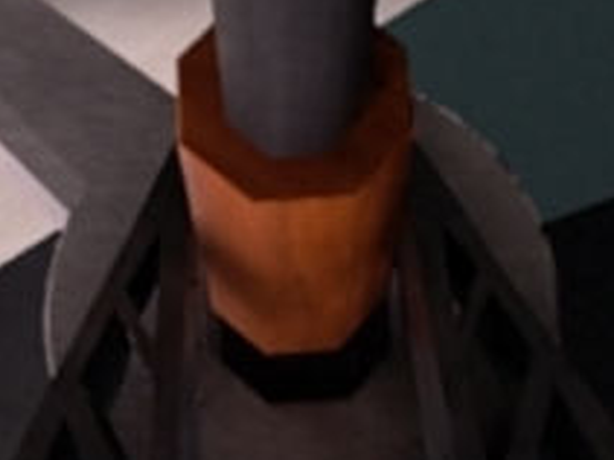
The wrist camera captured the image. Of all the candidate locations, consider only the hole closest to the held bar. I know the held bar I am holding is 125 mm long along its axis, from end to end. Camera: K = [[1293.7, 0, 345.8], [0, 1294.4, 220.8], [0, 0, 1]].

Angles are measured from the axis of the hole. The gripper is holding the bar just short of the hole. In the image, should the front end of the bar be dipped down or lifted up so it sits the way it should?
up
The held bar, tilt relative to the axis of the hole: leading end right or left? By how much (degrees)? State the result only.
1° left
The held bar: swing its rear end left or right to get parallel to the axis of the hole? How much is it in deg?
1° left
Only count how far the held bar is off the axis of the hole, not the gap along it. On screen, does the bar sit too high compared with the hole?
Yes
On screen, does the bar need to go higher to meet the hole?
No
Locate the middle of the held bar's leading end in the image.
(296, 270)
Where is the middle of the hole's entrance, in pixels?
(303, 305)
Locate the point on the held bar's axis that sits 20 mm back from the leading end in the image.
(295, 193)
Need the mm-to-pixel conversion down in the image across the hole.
9.7
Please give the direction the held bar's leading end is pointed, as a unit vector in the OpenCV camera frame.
[-0.03, 0.37, 0.93]
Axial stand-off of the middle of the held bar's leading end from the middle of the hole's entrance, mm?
Unclear when looking along the axis: roughly 0 to 9 mm. A look from the side would help.
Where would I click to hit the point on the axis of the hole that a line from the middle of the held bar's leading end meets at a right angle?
(302, 302)
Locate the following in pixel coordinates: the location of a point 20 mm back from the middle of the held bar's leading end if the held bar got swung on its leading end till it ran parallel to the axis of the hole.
(290, 214)
